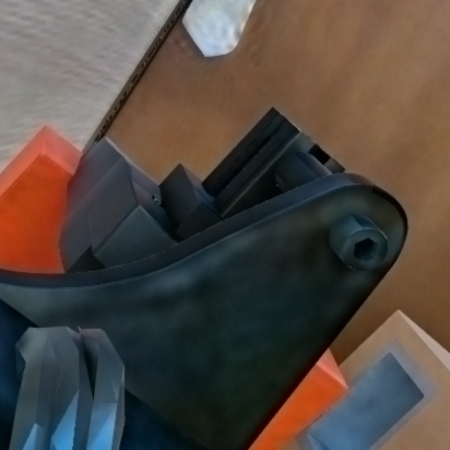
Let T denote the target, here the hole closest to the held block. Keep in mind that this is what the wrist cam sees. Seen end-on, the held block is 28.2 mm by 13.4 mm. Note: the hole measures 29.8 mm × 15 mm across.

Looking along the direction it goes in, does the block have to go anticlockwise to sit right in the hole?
Yes
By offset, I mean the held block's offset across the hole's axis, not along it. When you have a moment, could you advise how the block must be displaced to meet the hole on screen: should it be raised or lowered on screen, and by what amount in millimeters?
Raised, 8 mm
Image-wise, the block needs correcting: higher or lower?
Higher
